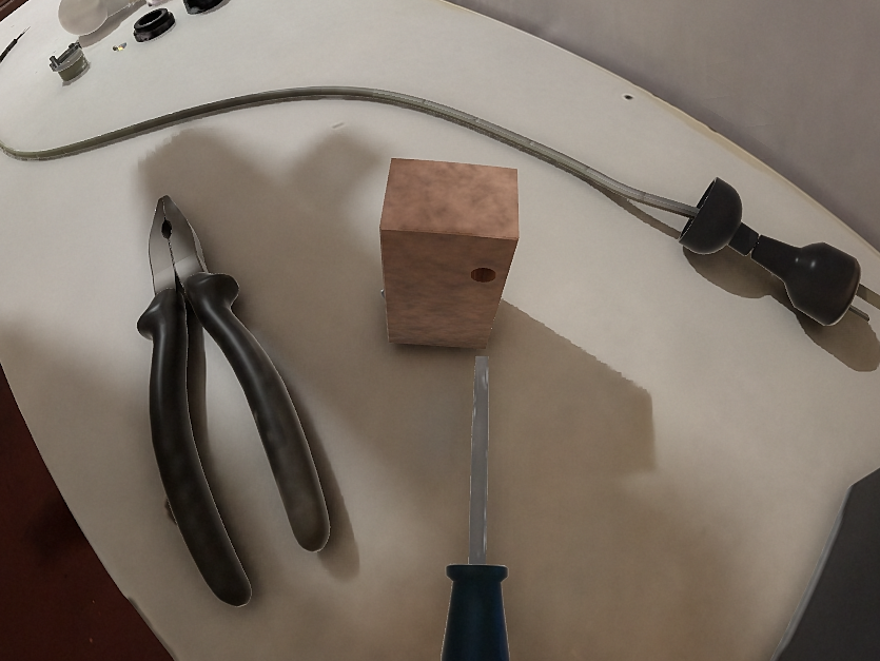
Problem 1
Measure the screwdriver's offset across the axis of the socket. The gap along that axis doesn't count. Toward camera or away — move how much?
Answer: 6.0 mm toward the camera.
